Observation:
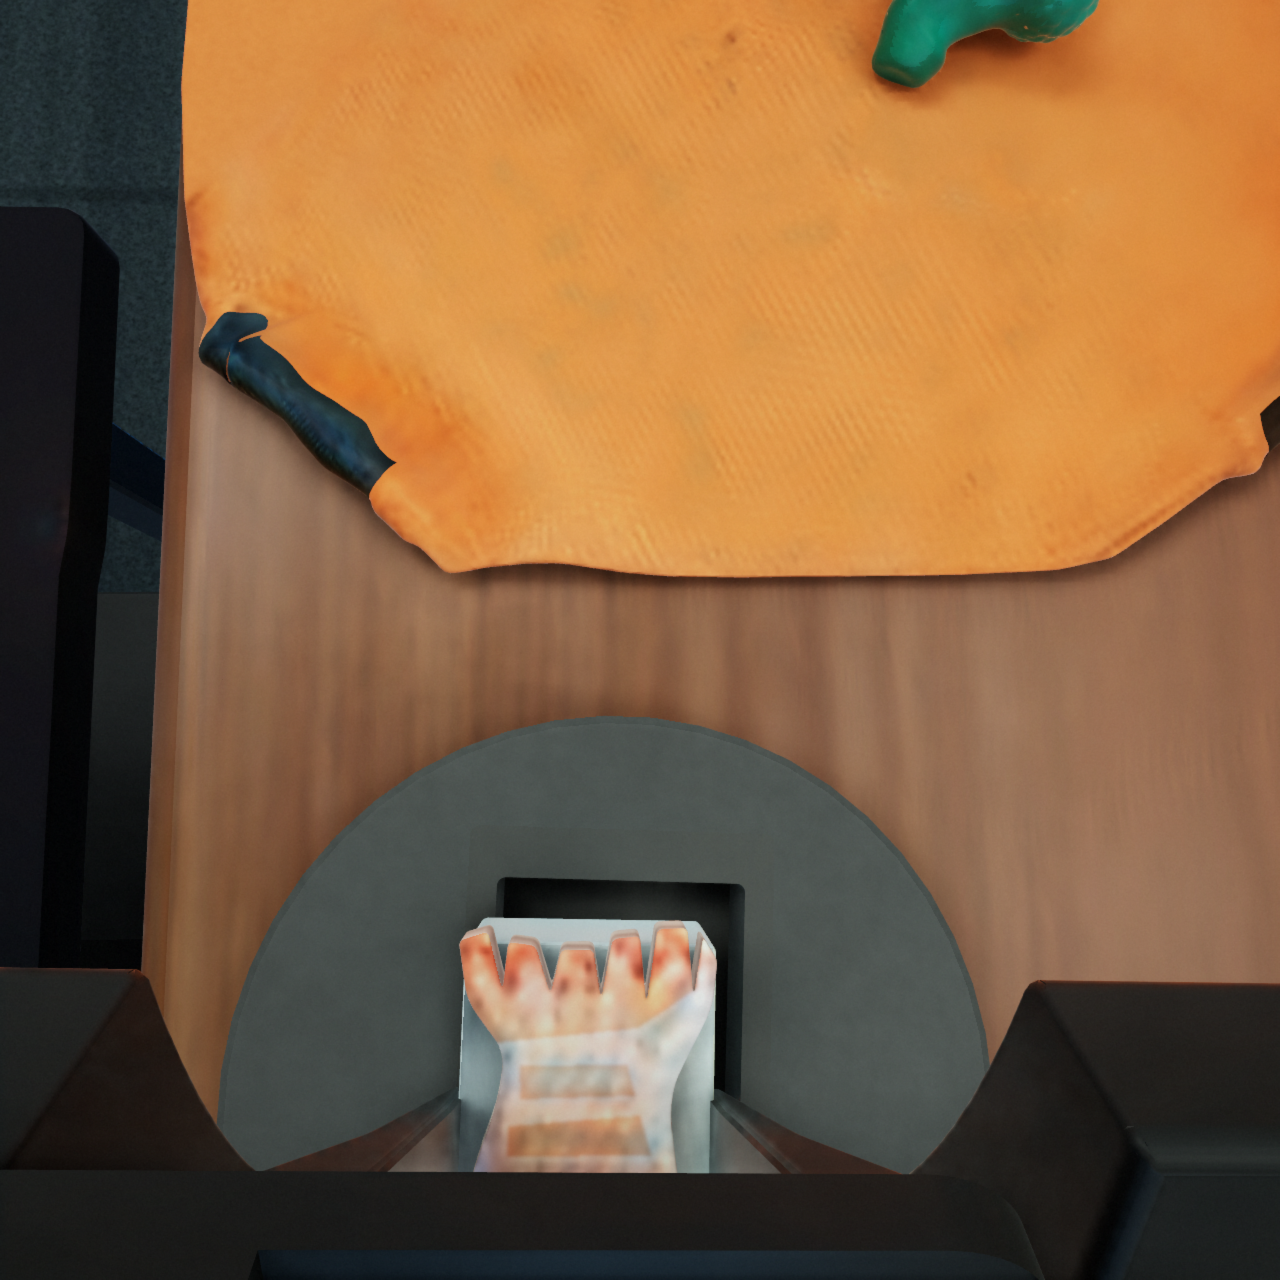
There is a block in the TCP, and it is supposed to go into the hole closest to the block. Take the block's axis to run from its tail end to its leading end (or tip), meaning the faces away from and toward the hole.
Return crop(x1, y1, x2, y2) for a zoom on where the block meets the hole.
crop(340, 640, 980, 1280)
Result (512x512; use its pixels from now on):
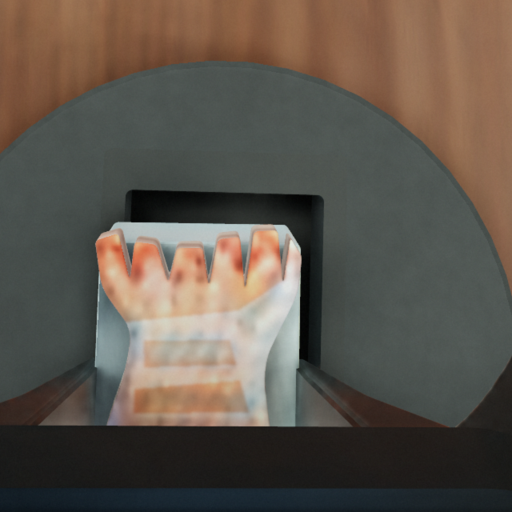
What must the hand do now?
Move the block 4.8 mm right and 2.9 mm closer to the camera. Then push it straight in.
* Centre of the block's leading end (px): [196, 391]
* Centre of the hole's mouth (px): [219, 372]
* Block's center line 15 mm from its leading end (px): [195, 422]
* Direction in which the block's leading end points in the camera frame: [-0.05, 0.11, 0.99]
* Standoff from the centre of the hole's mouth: 1.2 mm
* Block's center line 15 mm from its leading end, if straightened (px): [196, 422]
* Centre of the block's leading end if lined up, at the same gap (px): [219, 374]
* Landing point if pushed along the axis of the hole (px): [196, 389]
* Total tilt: 0 deg
